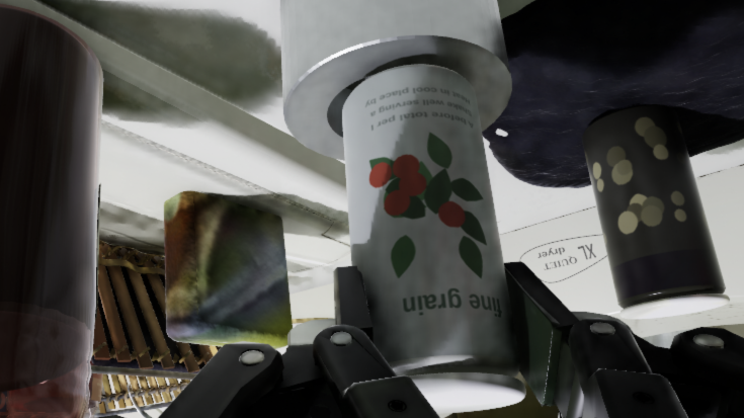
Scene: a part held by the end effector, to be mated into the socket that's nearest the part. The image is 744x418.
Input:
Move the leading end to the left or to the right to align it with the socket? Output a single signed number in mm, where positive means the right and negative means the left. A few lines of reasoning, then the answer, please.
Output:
Leading end at (407, 104), socket at (395, 111)
Gap along the axis ≈ 3.6 mm
Pushed straight in, it lands at (406, 94)
Its miss has a component of 12.8 px to the right
Scale that way ≈ 3.14 px/mm
Offset = 12.8 / 3.14 = 4.1 mm
=> -4.1
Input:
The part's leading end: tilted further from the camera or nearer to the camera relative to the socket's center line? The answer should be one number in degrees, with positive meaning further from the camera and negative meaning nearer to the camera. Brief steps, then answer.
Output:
Leading end at (407, 104)
50 mm back along its center line: (421, 252)
If it were straight, that would be at (424, 255)
The difference has a component of 3.0 px nearer to the camera
At about 1.11 px/mm, that's 3.0 / 1.11 = 2.7 mm
Its back end leans asin(2.7 / 50) = 3° that way, so its leading end points further from the camera
=> 3
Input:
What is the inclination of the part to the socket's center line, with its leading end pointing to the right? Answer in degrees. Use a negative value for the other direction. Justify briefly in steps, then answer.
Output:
Leading end at (407, 104)
50 mm back along its center line: (421, 252)
If it were straight, that would be at (424, 255)
The difference has a component of 3.1 px to the left
At about 3.58 px/mm, that's 3.1 / 3.58 = 0.9 mm
Its back end leans asin(0.9 / 50) = 1° that way, so its leading end points to the right
=> 1
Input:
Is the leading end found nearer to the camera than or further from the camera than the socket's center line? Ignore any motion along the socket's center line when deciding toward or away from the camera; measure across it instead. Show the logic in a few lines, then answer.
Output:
Leading end at (407, 104), socket at (395, 111)
Gap along the axis ≈ 3.6 mm
Pushed straight in, it lands at (406, 94)
Its miss has a component of 15.0 px nearer to the camera
Scale that way ≈ 1.69 px/mm
Offset = 15.0 / 1.69 = 8.9 mm
=> nearer
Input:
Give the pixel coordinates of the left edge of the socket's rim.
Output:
(327, 121)
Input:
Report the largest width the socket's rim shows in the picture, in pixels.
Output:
140 px
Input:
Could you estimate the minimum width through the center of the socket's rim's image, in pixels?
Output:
74 px
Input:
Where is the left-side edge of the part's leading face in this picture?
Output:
(343, 113)
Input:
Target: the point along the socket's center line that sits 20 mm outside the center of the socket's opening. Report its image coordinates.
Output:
(401, 165)
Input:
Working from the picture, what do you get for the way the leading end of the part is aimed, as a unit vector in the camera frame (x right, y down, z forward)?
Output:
[-0.02, -0.92, 0.38]
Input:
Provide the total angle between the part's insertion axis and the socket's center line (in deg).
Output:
3 deg
